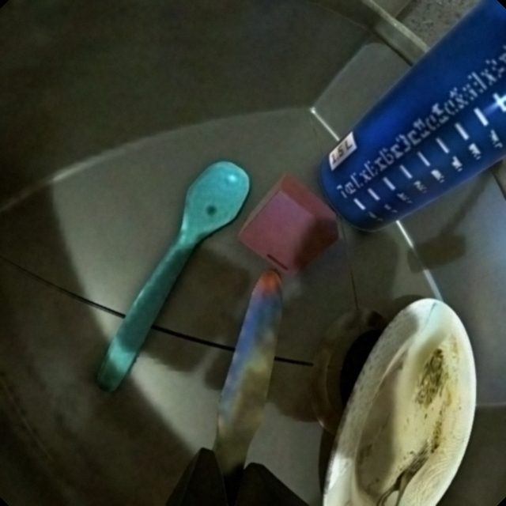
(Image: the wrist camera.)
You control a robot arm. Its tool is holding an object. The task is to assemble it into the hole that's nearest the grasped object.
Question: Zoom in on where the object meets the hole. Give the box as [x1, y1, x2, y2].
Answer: [190, 220, 330, 360]
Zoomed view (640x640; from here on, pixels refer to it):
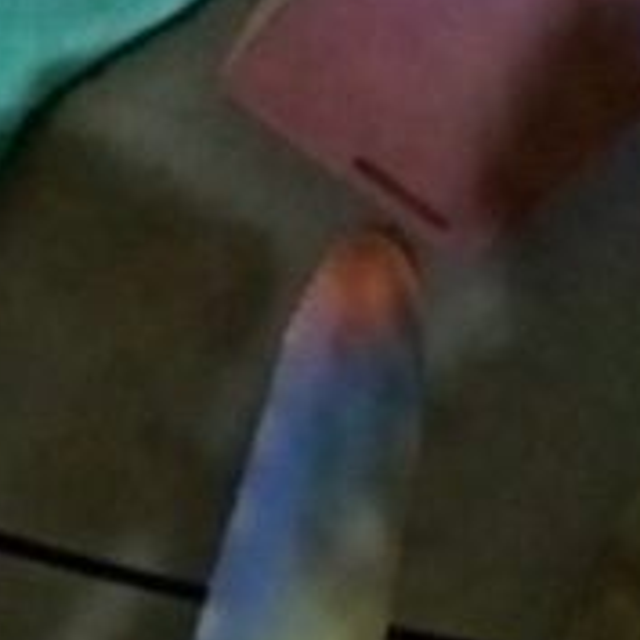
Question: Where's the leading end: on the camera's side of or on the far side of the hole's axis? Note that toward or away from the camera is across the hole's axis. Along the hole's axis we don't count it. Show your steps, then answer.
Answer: Leading end at (387, 239), hole at (401, 194)
Gap along the axis ≈ 12.7 mm
Pushed straight in, it lands at (403, 177)
Its miss has a component of 17.4 px towards the camera
Scale that way ≈ 6.17 px/mm
Offset = 17.4 / 6.17 = 2.8 mm
So: Camera's side
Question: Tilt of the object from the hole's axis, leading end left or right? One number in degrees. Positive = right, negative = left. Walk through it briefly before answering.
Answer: Leading end at (387, 239)
30 mm back along its center line: (342, 430)
If it were straight, that would be at (338, 429)
The difference has a component of 4.4 px right
At about 10.11 px/mm, that's 4.4 / 10.11 = 0.4 mm
Its tail end leans asin(0.4 / 30) = 1° that way, so its leading end points left
So: -1
